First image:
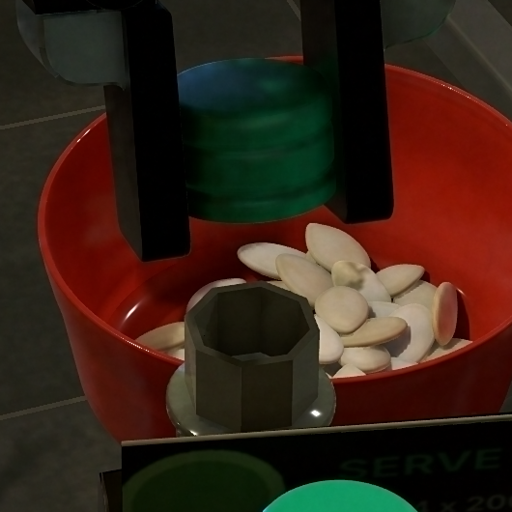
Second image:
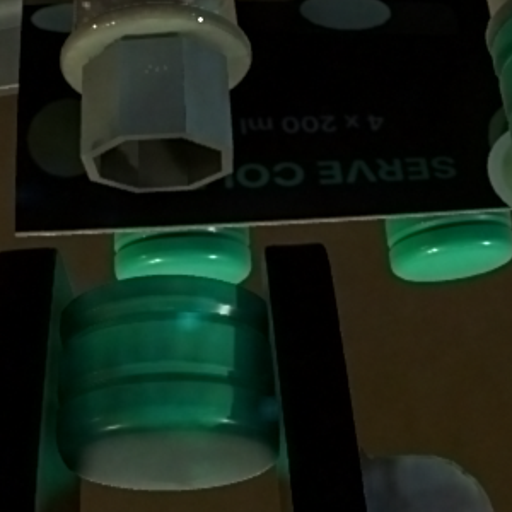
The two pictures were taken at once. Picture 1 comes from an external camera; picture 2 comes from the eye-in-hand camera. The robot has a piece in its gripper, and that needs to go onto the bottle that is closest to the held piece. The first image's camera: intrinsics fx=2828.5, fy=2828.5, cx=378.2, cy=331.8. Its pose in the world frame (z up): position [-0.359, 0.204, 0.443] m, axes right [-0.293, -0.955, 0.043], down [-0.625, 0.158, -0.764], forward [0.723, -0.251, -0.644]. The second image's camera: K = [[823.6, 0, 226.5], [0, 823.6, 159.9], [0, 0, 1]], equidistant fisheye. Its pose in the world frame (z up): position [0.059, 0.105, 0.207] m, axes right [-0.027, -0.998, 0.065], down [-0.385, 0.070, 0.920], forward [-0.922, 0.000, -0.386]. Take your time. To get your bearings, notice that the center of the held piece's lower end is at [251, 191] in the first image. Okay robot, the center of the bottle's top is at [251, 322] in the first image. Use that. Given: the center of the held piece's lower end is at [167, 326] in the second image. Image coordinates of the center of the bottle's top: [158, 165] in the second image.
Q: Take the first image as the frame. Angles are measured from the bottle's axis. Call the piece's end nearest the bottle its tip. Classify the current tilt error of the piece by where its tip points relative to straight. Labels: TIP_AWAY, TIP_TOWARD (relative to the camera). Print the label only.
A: TIP_TOWARD
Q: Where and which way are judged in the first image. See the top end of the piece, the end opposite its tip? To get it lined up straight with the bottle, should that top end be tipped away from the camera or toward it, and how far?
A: Toward the camera, 15 degrees.
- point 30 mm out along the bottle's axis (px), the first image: [254, 165]
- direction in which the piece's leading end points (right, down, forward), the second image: [-0.04, -0.79, 0.62]
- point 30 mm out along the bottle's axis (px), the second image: [168, 395]
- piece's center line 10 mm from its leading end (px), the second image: [168, 405]
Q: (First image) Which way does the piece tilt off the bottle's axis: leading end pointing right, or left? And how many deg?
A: 5° right
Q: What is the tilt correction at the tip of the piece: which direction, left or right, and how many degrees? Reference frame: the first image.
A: Left, 5°
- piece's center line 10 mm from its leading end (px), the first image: [246, 129]
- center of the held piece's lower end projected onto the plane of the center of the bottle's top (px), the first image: [249, 306]
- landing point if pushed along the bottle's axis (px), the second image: [160, 153]
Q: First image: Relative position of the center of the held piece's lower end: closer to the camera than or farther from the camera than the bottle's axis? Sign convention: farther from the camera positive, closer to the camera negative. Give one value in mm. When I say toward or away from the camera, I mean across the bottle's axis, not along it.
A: 3.8
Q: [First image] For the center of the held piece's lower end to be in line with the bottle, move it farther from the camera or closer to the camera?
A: closer
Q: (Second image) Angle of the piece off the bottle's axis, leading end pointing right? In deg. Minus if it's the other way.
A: 2
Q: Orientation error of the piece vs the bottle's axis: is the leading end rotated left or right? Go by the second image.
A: right
